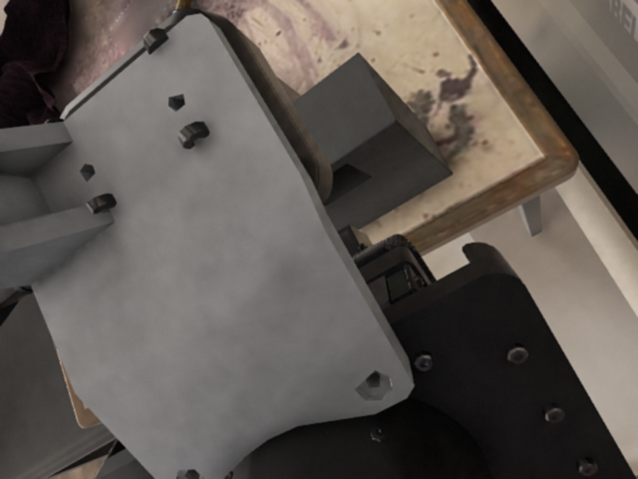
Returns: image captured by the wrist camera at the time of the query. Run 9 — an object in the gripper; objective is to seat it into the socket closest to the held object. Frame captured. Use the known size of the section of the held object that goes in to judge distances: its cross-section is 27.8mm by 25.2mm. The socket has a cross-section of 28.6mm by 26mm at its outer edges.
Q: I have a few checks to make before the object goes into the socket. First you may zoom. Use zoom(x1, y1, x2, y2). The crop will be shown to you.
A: zoom(170, 100, 370, 300)
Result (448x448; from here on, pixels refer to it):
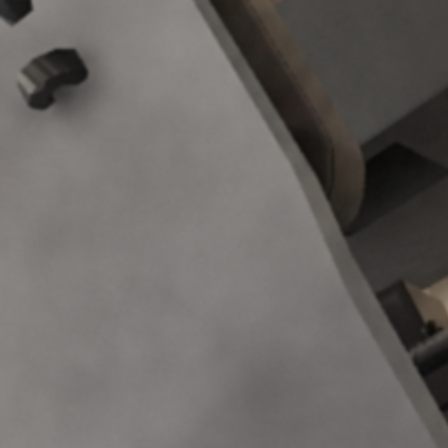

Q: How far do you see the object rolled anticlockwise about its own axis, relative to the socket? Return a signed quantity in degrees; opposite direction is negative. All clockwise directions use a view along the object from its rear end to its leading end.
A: -8

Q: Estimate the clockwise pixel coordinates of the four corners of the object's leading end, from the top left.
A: [281, 343], [400, 277], [441, 300], [336, 357]

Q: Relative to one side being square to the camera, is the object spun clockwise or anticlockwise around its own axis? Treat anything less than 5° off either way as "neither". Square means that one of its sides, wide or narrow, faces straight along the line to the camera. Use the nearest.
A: anticlockwise

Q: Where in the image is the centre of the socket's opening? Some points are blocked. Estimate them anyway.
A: [371, 193]

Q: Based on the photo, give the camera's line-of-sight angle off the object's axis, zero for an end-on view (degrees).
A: 75

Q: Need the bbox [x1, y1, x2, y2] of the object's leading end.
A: [281, 277, 441, 357]

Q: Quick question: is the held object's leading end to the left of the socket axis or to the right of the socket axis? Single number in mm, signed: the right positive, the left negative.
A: -11

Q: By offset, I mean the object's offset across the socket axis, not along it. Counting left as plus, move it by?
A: -11 mm

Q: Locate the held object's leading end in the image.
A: [365, 320]

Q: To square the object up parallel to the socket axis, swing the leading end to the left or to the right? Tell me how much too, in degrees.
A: 0°

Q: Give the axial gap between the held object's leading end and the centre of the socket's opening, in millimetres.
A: 23
